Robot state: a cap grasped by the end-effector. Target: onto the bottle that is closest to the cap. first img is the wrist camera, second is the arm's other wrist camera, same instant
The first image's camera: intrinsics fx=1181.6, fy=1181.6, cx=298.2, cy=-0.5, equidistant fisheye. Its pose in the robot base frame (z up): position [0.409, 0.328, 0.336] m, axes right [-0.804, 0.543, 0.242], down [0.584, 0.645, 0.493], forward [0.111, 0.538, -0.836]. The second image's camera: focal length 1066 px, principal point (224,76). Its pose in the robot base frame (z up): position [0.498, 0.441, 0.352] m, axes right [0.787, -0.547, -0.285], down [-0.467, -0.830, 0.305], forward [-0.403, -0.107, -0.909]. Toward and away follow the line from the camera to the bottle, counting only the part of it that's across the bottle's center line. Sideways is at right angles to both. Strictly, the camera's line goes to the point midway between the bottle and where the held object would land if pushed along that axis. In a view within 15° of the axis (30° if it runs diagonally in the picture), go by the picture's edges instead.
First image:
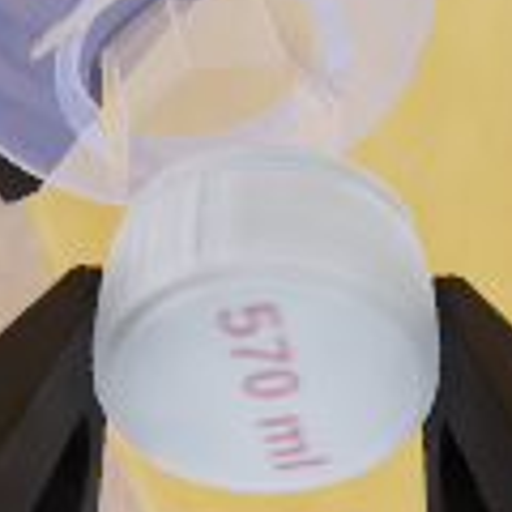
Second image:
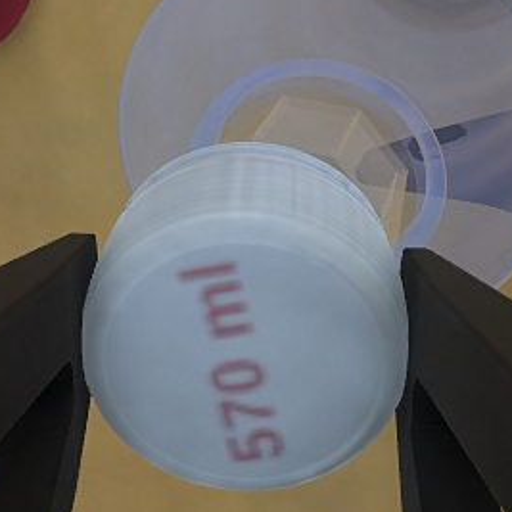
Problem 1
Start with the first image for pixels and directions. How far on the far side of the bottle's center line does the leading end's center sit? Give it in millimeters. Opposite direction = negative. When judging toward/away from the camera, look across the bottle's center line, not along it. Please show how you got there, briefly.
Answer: The first image: leading end at (267,263), bottle at (230,152)
The second image: leading end at (249,267), bottle at (286,232)
Let g be the gap along the axis, d the offset away from the first image's camera, and s the offset to the right in the first image
s ≈ -0.1 mm
In the first image it looks 12.2 mm out along the axis: 0.63 g + 0.78 d = 12.2
In the second image it looks 5.5 mm out along the axis: 0.49 g - 0.7 d + 0.52 s = 5.5
Solving: g = 15.6 mm, d = 3.0 mm
So: 3.0
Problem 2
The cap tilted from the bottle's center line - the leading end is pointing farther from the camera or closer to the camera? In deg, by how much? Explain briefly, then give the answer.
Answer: If it were straight, the cap would be seen about 45° from end-on
It's seen about 41° from end-on
Its back end leans 45 - 41 = 4° closer to the camera, so its leading end points farther from the camera
So: 4° farther
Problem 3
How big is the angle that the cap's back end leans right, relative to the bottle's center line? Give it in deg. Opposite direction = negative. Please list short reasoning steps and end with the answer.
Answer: Leading end at (267,263)
10 mm back along its center line: (266,329)
If it were straight, that would be at (289,330)
The difference has a component of 21.9 px left
At about 10.21 px/mm, that's 21.9 / 10.21 = 2.1 mm
Its back end leans asin(2.1 / 10) = 12° that way, so its leading end points right
So: -12
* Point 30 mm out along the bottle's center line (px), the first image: (294,342)
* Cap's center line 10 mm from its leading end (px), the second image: (246,317)
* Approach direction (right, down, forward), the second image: [0.28, -0.30, 0.91]
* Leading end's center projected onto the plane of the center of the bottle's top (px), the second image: (281,210)
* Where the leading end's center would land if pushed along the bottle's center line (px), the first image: (236,173)
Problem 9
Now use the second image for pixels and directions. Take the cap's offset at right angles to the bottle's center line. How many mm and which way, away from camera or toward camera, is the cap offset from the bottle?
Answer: 2.5 mm toward the camera.
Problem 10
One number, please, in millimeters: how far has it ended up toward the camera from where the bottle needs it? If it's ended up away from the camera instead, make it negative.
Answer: +2.5 mm
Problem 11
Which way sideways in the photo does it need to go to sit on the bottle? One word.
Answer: right
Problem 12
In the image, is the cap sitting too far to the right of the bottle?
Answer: No
